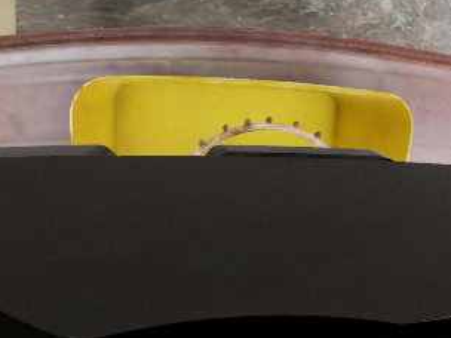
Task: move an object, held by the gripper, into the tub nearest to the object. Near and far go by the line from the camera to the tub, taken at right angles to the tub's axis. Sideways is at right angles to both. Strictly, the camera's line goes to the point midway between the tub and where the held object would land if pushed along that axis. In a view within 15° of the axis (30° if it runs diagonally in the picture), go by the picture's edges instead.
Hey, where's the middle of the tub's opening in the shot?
[250, 196]
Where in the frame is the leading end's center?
[261, 219]
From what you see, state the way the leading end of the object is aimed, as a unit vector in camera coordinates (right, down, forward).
[-0.07, -0.38, 0.92]
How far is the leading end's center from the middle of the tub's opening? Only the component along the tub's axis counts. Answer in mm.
32.4 mm
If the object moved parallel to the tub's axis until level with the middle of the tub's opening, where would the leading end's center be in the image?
[241, 183]
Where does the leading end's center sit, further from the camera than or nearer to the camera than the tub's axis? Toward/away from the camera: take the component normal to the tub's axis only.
Nearer
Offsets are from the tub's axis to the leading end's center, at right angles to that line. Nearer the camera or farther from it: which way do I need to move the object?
Farther from it.
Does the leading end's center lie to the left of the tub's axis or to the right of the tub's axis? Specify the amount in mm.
Left, 0.6 mm
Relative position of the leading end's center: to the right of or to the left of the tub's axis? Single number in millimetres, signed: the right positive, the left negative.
-0.6
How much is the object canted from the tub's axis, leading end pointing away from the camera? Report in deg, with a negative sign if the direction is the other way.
-1
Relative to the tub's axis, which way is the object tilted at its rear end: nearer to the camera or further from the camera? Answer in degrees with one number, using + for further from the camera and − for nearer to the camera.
+1
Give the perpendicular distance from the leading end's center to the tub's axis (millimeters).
6.1 mm
